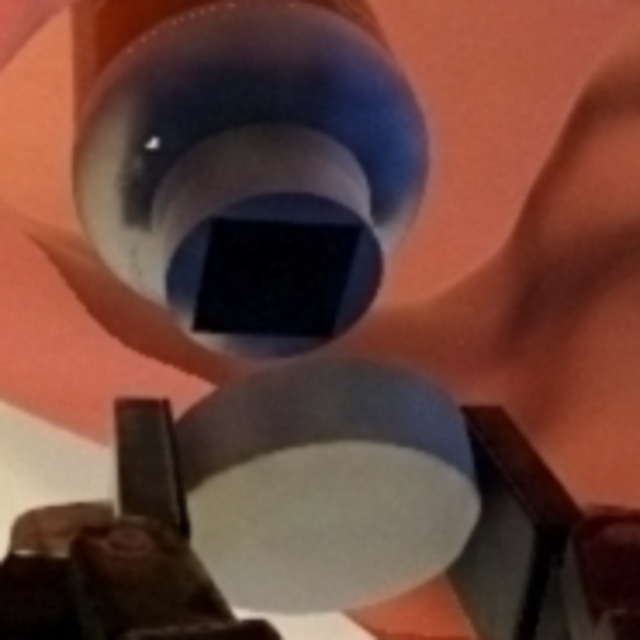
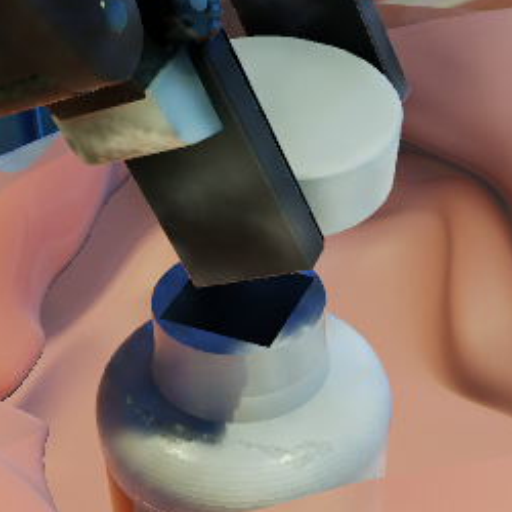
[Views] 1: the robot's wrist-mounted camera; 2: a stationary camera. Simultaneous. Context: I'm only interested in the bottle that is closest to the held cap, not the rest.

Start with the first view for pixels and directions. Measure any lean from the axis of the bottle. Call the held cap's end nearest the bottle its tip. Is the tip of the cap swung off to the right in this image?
Yes.
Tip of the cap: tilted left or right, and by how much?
Right by 4°
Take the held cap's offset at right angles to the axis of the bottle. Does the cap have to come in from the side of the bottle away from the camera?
Yes
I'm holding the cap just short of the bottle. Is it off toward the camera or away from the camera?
It's off away from the camera.
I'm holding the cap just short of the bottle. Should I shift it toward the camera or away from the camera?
I should shift it toward the camera.
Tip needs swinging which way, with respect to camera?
Away from the camera.
